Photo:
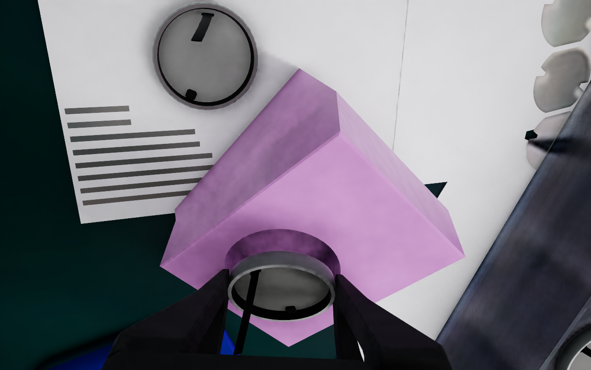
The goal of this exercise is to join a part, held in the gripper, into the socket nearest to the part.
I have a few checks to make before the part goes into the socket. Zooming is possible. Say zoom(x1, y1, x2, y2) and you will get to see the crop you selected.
zoom(180, 140, 410, 370)
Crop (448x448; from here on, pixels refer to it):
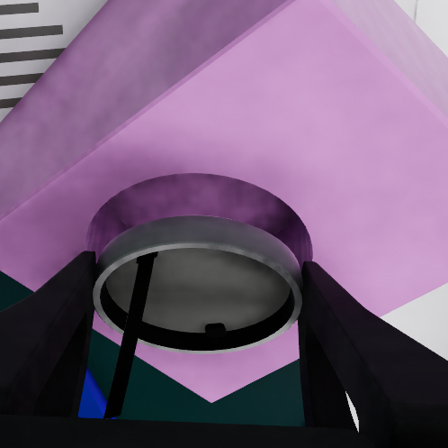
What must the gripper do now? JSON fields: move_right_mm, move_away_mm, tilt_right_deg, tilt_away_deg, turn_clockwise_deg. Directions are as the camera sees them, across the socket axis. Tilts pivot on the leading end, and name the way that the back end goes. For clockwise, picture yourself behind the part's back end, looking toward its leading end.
{"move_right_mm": -0.3, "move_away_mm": -0.3, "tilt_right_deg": -1, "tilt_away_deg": -7, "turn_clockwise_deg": 0}
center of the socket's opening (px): [198, 256]
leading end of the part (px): [199, 269]
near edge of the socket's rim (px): [204, 173]
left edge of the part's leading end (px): [100, 264]
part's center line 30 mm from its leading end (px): [193, 392]
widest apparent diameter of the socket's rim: 228 px
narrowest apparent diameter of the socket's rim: 153 px
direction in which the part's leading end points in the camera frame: [0.02, -0.71, 0.70]
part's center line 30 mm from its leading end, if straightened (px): [191, 382]
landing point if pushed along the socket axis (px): [199, 257]
